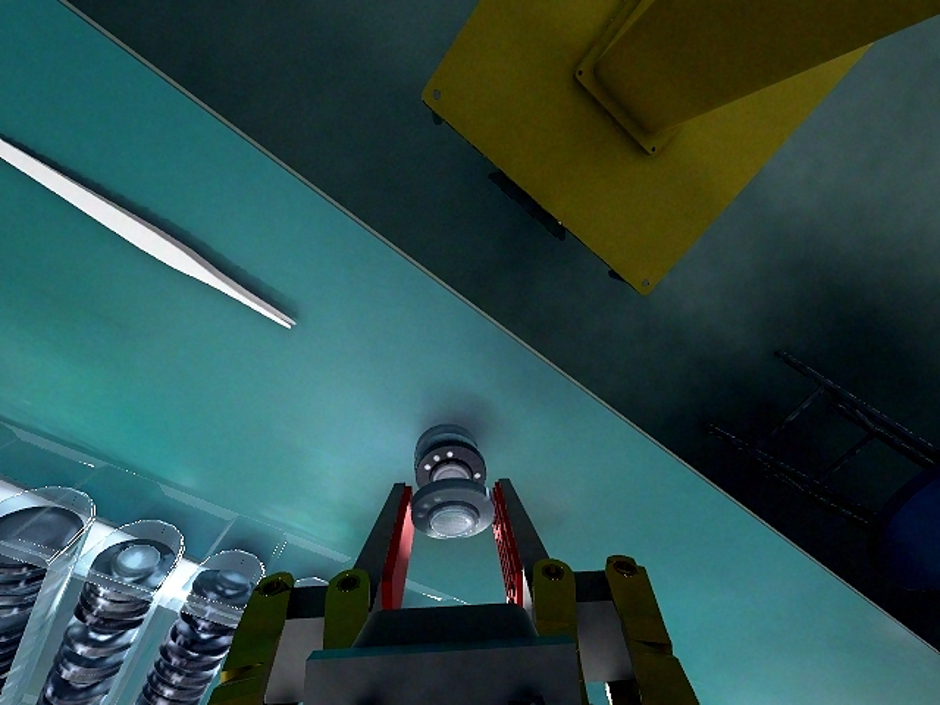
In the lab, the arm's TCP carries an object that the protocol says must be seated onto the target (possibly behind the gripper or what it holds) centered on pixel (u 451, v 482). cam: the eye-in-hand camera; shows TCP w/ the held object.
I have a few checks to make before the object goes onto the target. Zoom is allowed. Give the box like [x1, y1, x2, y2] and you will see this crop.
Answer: [360, 420, 530, 590]
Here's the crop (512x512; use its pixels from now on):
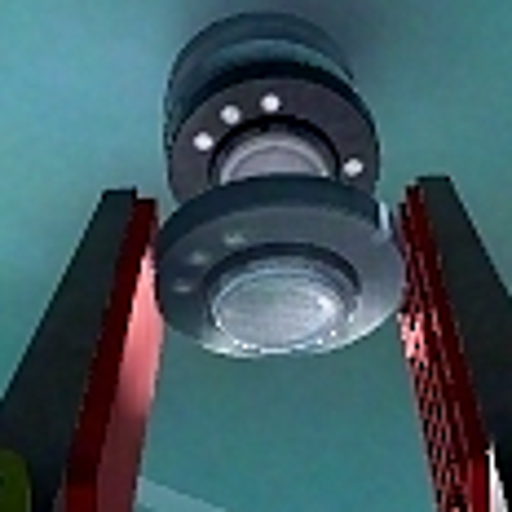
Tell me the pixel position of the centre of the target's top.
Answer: [275, 186]
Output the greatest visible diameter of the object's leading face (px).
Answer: 253
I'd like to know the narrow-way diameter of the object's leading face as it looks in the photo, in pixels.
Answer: 155
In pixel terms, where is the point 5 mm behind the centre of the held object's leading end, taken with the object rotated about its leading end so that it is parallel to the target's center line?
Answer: [280, 279]
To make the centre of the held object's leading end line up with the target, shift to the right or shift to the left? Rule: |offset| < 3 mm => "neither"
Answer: neither
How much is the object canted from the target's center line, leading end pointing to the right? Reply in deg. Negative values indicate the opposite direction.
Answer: 0
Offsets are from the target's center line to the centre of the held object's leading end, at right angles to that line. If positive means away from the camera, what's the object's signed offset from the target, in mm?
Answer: -6.8 mm
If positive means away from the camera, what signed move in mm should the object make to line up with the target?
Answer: +6.8 mm
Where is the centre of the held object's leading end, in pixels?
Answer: [279, 253]
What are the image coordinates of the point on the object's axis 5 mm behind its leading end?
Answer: [280, 285]
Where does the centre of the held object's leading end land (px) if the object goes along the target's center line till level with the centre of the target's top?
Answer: [275, 151]
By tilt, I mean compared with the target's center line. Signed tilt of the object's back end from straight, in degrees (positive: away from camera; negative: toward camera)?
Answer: +14°
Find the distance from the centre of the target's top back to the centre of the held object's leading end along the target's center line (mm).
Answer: 23.3
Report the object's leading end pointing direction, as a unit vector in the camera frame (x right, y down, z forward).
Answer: [-0.07, -0.54, 0.84]
